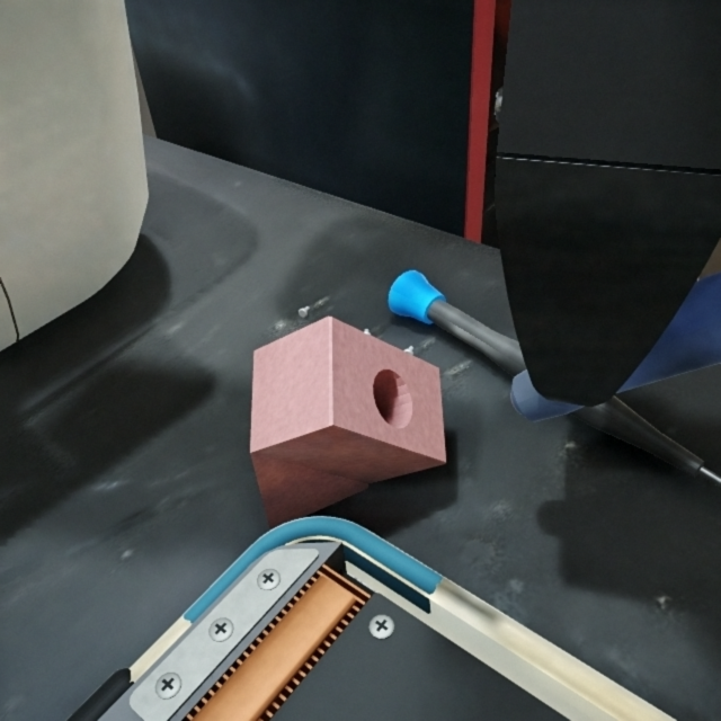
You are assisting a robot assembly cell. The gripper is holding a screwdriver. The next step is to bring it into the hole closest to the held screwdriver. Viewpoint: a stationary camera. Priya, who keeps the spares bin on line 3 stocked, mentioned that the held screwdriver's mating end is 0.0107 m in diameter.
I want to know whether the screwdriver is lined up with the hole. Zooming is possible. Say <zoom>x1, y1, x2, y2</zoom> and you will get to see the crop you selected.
<zoom>230, 140, 670, 580</zoom>
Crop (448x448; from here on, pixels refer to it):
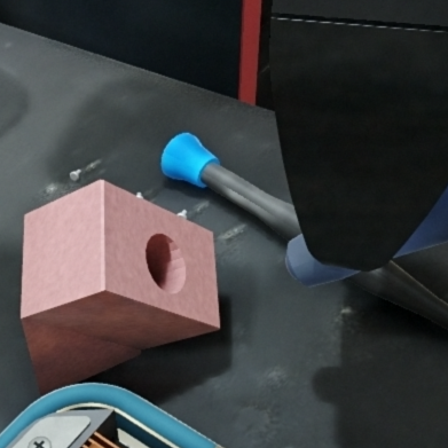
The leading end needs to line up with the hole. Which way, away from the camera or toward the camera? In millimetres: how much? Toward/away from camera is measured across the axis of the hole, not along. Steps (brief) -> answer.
Leading end at [291, 267], hole at [166, 263]
Gap along the axis ≈ 26.0 mm
Pushed straight in, it lands at [183, 299]
Its miss has a component of 4.7 px away from the camera
Scale that way ≈ 2.79 px/mm
Offset = 4.7 / 2.79 = 1.7 mm
Answer: toward, 1.7 mm
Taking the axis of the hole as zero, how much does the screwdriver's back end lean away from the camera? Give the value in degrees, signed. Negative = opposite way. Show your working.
If it were straight, the screwdriver would be seen about 63° from end-on
It's seen about 68° from end-on
Its back end leans 68 - 63 = 5° away from the camera, so its leading end points toward the camera
Answer: 5
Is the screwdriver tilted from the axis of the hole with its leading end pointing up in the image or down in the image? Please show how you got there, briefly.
Leading end at [291, 267]
20 mm back along its center line: [391, 225]
If it were straight, that would be at [393, 237]
The difference has a component of 10.8 px up in the image
At about 5.85 px/mm, that's 10.8 / 5.85 = 1.8 mm
Its back end leans asin(1.8 / 20) = 5° that way, so its leading end points down in the image
Answer: down
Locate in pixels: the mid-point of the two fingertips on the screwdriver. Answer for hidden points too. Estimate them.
[347, 248]
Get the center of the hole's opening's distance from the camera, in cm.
15.4 cm
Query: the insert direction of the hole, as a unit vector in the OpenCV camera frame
[-0.74, 0.30, 0.60]
